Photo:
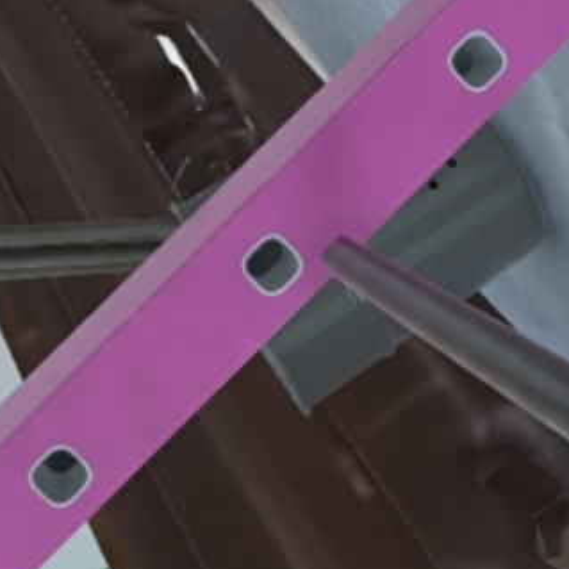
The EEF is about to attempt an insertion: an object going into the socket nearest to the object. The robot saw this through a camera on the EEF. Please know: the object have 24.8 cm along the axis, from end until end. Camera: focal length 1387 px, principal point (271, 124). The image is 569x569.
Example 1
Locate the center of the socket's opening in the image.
(272, 265)
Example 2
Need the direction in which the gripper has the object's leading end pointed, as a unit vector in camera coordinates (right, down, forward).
[-0.17, -0.04, 0.98]
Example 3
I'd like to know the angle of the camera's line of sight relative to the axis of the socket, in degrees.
12
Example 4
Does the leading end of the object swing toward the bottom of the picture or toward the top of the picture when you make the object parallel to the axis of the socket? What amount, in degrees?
0°
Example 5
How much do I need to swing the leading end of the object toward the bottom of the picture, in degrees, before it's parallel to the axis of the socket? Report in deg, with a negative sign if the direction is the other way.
0
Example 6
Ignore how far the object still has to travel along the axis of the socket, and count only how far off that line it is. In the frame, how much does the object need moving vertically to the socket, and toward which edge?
2.4 mm, toward the bottom edge
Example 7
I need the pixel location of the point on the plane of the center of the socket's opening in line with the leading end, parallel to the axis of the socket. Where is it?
(328, 249)
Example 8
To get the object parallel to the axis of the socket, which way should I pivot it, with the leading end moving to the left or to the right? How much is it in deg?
1° right
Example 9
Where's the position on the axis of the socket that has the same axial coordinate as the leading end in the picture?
(281, 273)
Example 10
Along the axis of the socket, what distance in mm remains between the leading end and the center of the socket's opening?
Can't tell exactly when looking along the axis: roughly 3 to 25 mm. A side view would help.
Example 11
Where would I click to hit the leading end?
(340, 256)
